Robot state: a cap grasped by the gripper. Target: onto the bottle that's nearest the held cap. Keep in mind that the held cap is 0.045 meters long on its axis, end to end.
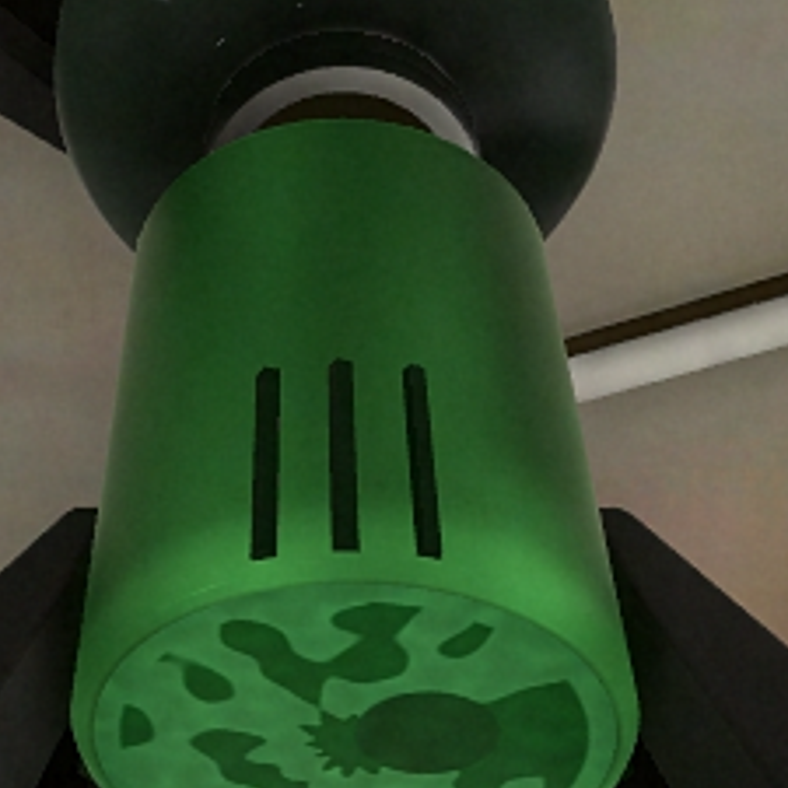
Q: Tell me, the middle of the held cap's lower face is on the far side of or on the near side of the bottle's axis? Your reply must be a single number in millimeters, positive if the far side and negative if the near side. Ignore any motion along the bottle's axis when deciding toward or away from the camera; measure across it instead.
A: 5.5
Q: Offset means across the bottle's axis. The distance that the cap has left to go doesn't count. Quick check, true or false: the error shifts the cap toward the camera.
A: False
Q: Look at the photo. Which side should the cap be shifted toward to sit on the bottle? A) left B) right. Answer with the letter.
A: B
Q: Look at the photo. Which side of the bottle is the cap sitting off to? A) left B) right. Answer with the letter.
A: A
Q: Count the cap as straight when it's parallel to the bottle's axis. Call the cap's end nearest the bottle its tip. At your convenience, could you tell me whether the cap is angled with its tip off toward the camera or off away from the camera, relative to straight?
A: Toward
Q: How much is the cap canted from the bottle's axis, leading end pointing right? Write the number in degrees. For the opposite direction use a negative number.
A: 1
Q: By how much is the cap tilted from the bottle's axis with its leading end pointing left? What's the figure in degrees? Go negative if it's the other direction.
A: -1
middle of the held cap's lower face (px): [337, 284]
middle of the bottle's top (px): [342, 200]
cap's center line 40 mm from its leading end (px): [349, 677]
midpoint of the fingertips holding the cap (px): [345, 571]
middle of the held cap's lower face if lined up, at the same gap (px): [344, 228]
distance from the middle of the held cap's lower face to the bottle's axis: 5.6 mm
